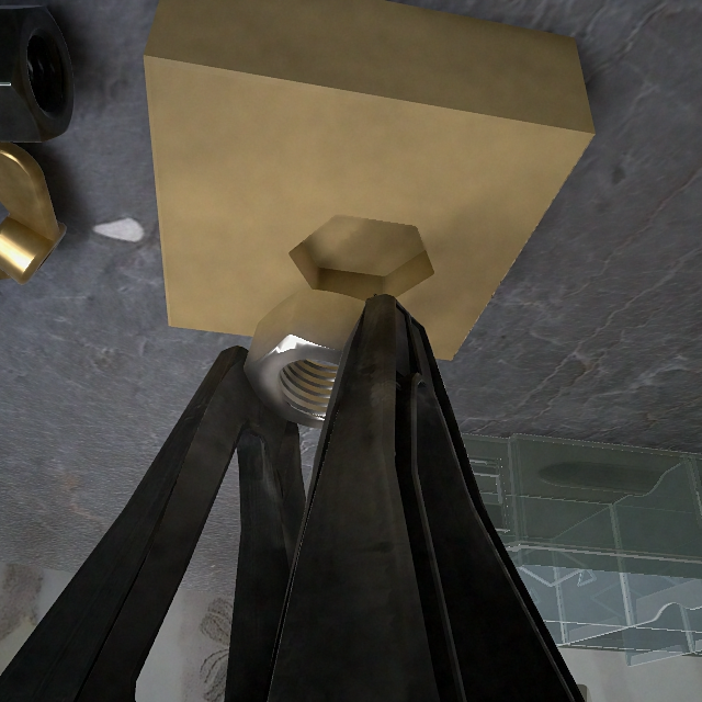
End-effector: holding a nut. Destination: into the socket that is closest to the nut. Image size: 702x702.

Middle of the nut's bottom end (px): [330, 336]
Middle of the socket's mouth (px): [362, 263]
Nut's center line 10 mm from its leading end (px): [321, 378]
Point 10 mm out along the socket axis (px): [361, 304]
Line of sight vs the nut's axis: 49 degrees
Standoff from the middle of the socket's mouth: 20 mm
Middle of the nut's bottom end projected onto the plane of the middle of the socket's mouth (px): [335, 252]
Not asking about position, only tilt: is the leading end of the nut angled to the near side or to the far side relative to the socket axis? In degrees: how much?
Far side, 10 degrees
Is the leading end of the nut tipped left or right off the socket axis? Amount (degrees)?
Right, 7 degrees
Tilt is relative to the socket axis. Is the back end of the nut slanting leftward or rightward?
It slants leftward.
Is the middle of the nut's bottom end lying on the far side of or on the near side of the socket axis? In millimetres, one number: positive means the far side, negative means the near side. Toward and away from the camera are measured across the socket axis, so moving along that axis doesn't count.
-3
